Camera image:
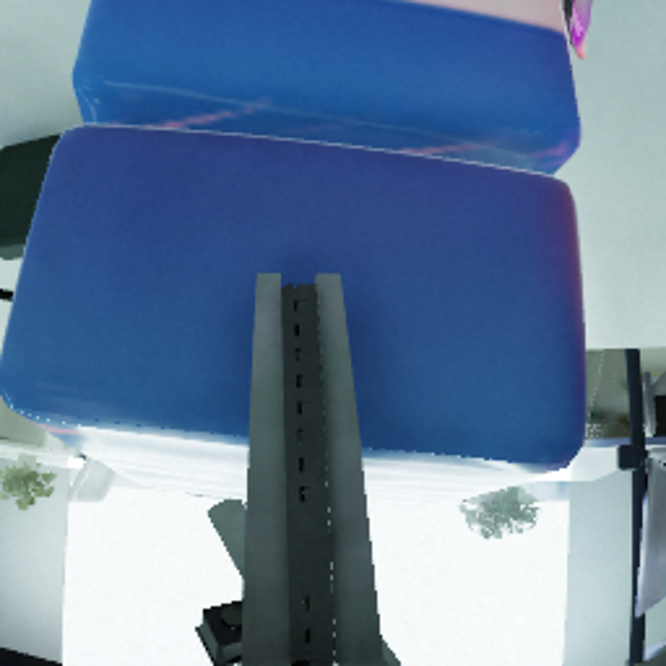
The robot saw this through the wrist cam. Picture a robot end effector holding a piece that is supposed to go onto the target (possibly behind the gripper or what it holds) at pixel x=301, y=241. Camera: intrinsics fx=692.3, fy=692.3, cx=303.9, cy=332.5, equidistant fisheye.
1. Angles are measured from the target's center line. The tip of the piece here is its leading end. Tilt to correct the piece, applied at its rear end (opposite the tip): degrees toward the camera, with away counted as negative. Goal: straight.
-4°
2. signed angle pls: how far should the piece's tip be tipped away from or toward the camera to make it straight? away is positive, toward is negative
-4°
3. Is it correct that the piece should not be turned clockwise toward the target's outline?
No
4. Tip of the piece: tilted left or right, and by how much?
Right by 3°
